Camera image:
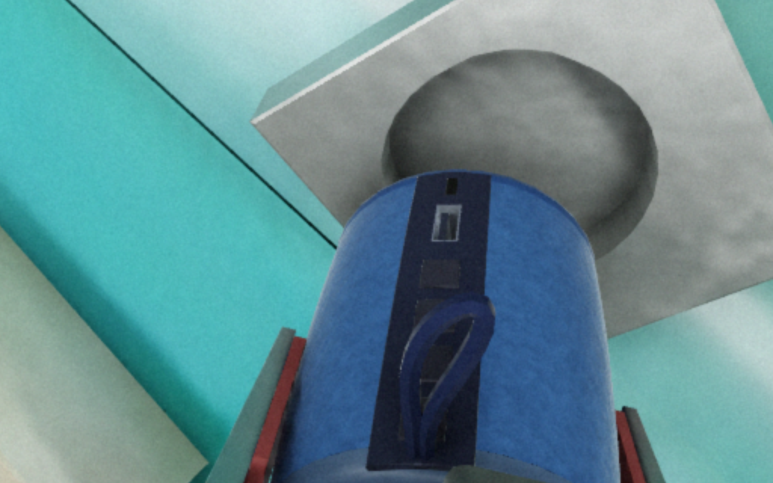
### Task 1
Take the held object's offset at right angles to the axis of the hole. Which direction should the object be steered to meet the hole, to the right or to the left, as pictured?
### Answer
It should be steered to the right.
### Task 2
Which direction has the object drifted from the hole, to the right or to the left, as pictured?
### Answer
It has drifted to the left.
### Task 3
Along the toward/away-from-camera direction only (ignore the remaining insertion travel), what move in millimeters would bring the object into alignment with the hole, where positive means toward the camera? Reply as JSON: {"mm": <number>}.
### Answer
{"mm": 27}
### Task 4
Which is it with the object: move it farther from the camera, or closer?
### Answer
Move it closer to the camera, 27 mm.
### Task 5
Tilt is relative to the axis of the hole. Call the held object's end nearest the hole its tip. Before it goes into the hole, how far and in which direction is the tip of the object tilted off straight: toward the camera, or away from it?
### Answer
3° toward the camera
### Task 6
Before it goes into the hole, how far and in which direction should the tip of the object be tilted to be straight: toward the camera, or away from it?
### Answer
3° away from the camera
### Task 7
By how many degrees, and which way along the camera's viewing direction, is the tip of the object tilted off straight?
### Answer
3° toward the camera
